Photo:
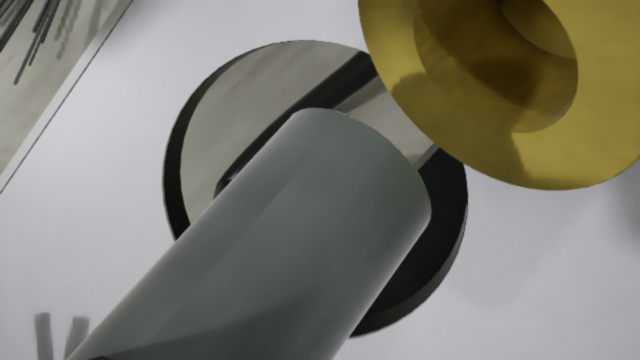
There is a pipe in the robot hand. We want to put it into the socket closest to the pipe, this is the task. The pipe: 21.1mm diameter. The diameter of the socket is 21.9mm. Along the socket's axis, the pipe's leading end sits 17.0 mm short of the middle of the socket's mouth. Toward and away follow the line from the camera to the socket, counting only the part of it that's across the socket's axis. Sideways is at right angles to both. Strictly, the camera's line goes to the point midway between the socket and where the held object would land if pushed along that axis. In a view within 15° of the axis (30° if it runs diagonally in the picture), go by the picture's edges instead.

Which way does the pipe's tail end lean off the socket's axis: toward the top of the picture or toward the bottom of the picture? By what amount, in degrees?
7 deg down
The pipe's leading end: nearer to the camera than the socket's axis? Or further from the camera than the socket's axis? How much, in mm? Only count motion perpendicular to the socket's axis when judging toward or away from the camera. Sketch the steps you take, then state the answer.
Leading end at [356, 173], socket at [489, 56]
Gap along the axis ≈ 17.0 mm
Pushed straight in, it lands at [436, 98]
Its miss has a component of 67.1 px further from the camera
Scale that way ≈ 5.43 px/mm
Offset = 67.1 / 5.43 = 12.4 mm
So: 12.4 mm further
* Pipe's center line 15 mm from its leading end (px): [283, 264]
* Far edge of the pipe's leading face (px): [328, 200]
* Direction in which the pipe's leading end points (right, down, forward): [0.57, -0.68, 0.46]
